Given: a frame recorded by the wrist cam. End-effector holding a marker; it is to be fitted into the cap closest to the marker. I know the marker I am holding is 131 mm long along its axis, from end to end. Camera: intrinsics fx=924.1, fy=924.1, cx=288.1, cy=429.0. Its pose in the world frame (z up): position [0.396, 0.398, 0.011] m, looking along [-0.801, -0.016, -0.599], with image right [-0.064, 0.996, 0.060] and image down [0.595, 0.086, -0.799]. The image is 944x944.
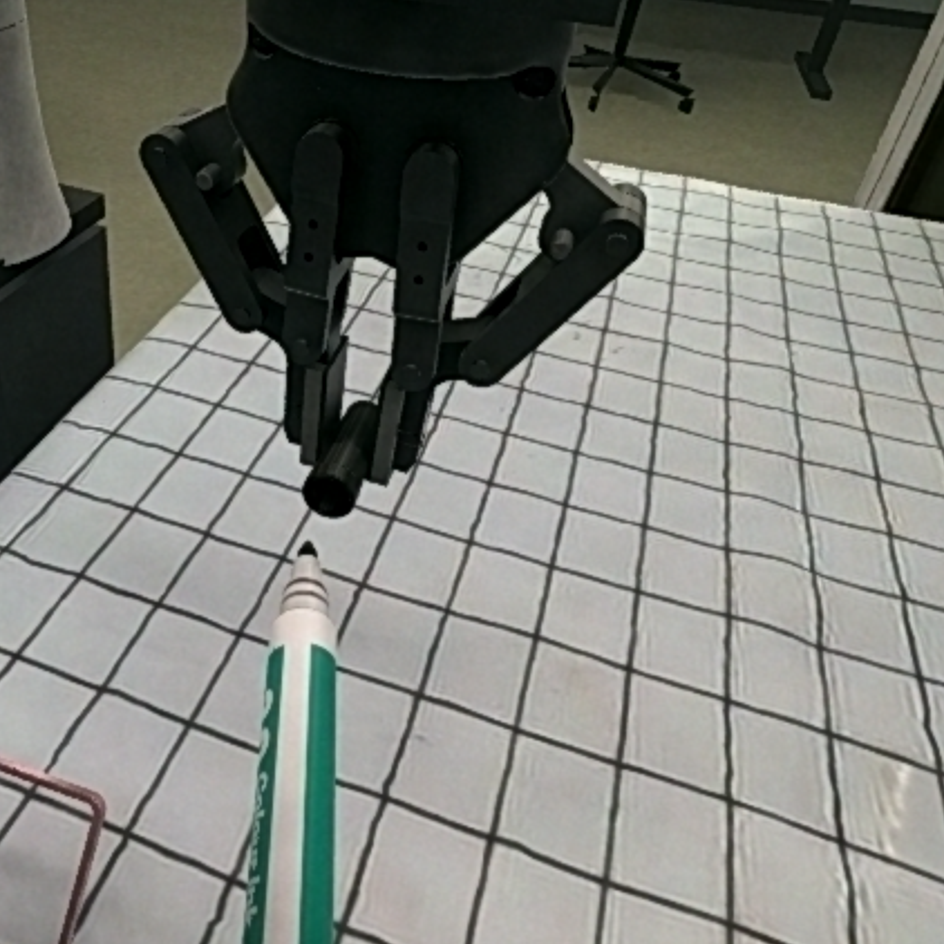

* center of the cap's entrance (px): (327, 497)
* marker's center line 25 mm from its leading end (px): (304, 613)
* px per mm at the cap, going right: 3.5
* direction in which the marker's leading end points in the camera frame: [0.05, -0.61, 0.79]
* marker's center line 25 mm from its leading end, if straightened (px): (277, 606)
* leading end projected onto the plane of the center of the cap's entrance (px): (331, 492)

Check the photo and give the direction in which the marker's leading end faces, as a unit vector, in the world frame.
[-1.00, -0.01, 0.01]

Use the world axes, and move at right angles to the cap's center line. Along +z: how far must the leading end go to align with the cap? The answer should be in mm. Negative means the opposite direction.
-2.1

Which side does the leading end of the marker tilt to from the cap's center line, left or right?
left

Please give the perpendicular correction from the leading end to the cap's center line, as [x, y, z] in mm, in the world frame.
[-0.2, -1.0, -2.1]

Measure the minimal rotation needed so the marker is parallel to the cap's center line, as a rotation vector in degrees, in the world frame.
[0, -1, -16]

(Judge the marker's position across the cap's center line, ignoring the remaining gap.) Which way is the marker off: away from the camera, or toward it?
toward

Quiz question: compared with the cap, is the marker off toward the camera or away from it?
Toward it
